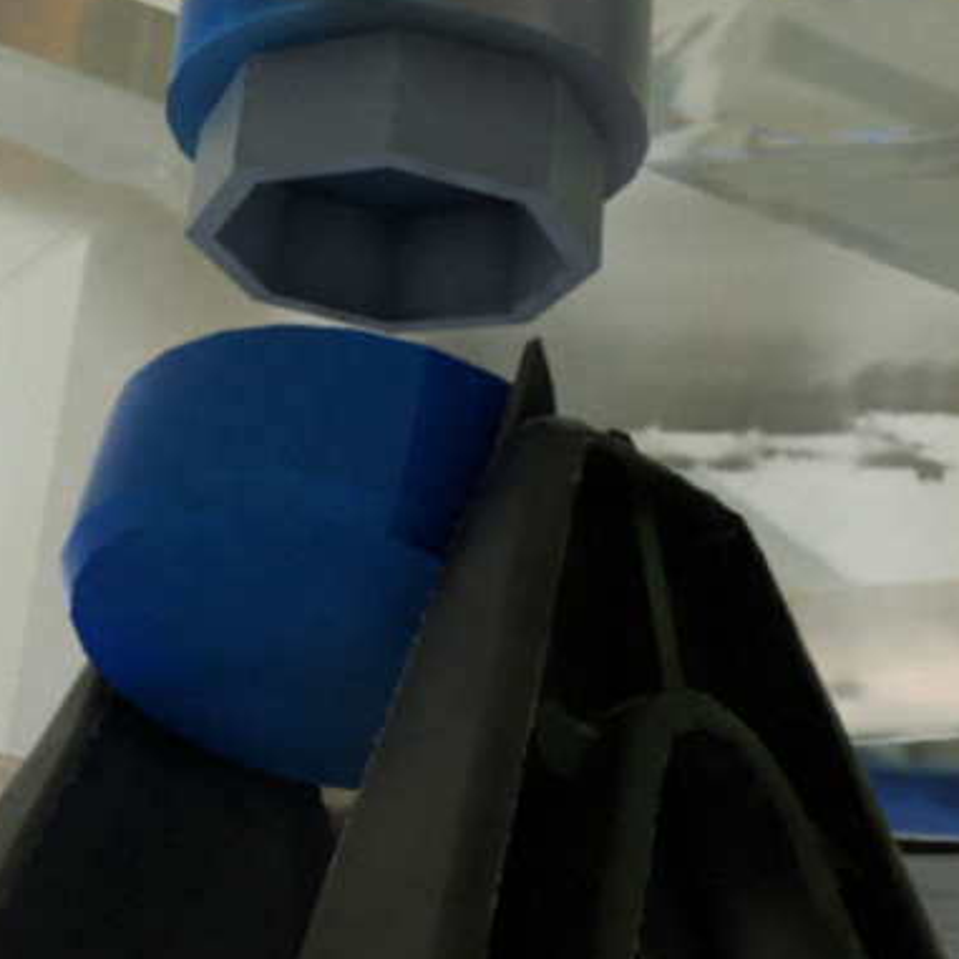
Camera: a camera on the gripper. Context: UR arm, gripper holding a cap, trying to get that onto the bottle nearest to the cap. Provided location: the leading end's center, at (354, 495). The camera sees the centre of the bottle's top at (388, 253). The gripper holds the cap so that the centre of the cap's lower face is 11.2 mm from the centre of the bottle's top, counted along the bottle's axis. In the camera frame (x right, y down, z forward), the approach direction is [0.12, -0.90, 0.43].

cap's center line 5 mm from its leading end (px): (334, 578)
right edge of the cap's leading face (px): (615, 546)
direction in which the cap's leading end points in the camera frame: [0.24, -0.72, 0.64]
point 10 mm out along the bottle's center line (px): (371, 439)
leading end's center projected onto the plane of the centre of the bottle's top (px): (373, 292)
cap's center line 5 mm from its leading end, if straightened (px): (345, 591)
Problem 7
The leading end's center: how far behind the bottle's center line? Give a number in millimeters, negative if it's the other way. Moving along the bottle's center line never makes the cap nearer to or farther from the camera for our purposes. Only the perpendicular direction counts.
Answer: 5
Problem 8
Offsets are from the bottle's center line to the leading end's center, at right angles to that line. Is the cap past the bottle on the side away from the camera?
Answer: Yes
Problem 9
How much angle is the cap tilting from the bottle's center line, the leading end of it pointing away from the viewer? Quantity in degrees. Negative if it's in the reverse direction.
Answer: 16
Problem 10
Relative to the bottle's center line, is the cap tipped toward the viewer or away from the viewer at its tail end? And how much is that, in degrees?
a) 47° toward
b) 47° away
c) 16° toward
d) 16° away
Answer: c
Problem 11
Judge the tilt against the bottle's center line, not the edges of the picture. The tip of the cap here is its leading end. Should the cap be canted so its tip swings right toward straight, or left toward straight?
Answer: Left
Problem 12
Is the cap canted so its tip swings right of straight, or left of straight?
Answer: Right
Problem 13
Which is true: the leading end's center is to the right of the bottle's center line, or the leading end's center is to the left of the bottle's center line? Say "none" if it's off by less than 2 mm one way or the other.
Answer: none
